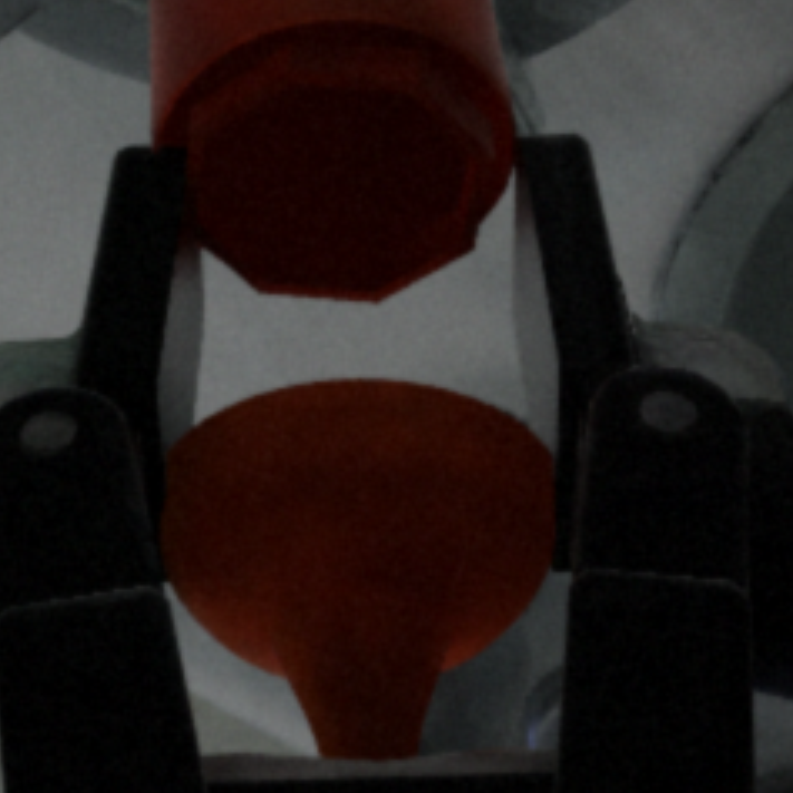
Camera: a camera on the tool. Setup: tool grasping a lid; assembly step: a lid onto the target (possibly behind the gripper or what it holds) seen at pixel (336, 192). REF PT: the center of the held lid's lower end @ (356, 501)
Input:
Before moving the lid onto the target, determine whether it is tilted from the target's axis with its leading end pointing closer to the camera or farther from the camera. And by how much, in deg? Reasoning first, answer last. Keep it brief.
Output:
Leading end at (356, 501)
20 mm back along its center line: (356, 715)
If it were straight, that would be at (358, 703)
The difference has a component of 11.9 px farther from the camera
At about 7.51 px/mm, that's 11.9 / 7.51 = 1.6 mm
Its rear end leans asin(1.6 / 20) = 5° that way, so its leading end points closer to the camera
Answer: closer, 5 deg
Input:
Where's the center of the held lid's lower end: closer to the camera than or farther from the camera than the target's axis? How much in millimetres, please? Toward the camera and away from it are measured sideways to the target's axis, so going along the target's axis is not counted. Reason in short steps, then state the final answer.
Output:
Leading end at (356, 501), target at (336, 192)
Gap along the axis ≈ 26.9 mm
Pushed straight on, it lands at (354, 278)
Its miss has a component of 86.9 px farther from the camera
Scale that way ≈ 7.8 px/mm
Offset = 86.9 / 7.8 = 11.1 mm
Answer: farther, 11.1 mm
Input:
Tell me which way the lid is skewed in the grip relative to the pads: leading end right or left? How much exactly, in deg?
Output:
right, 1 deg
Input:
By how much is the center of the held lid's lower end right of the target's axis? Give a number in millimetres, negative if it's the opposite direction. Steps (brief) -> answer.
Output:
Leading end at (356, 501), target at (336, 192)
Gap along the axis ≈ 26.9 mm
Pushed straight on, it lands at (354, 278)
Its miss has a component of 18.4 px right
Scale that way ≈ 10.72 px/mm
Offset = 18.4 / 10.72 = 1.7 mm
Answer: 1.7
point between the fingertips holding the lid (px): (353, 218)
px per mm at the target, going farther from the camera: 8.1
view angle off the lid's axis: 55 deg
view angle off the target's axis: 42 deg
